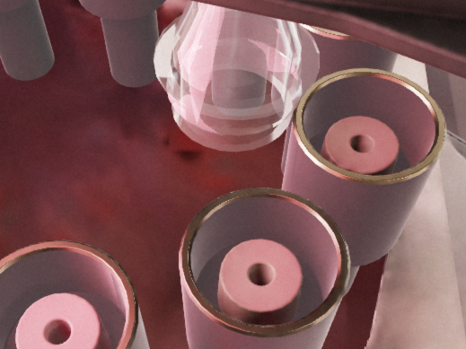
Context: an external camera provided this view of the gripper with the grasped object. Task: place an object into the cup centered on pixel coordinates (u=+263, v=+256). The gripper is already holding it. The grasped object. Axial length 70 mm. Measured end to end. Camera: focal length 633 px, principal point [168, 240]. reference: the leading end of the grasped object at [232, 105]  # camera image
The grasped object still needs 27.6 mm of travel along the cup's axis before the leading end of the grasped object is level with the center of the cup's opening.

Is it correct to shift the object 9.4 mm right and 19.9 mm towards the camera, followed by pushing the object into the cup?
No. Tilt the object's top 2° towards the camera, pivoting on its bottom. Then make that move, and push it straight in.
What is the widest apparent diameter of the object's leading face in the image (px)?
121
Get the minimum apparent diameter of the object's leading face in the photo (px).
88
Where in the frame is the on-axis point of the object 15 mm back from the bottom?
[236, 48]
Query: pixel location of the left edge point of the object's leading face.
[172, 100]
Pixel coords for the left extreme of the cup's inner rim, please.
[189, 250]
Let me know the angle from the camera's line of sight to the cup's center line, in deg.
29
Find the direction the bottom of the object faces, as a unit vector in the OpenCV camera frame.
[0.03, 0.53, 0.85]
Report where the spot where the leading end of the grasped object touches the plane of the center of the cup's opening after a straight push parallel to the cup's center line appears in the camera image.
[229, 182]
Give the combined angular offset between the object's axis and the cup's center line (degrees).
3
